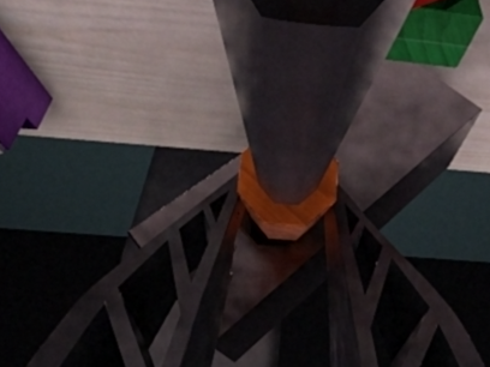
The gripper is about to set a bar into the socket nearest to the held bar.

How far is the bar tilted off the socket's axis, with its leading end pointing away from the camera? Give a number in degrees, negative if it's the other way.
19

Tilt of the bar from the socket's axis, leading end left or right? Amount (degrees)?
1° left

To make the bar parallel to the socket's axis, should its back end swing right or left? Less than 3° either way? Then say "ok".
ok

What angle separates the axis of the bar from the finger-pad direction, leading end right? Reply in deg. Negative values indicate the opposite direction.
0
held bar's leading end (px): [285, 207]
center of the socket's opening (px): [274, 215]
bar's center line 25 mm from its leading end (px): [287, 190]
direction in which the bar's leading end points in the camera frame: [-0.10, 0.20, 0.97]
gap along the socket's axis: 4 mm
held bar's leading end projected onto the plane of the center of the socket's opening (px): [285, 214]
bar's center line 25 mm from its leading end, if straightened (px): [279, 155]
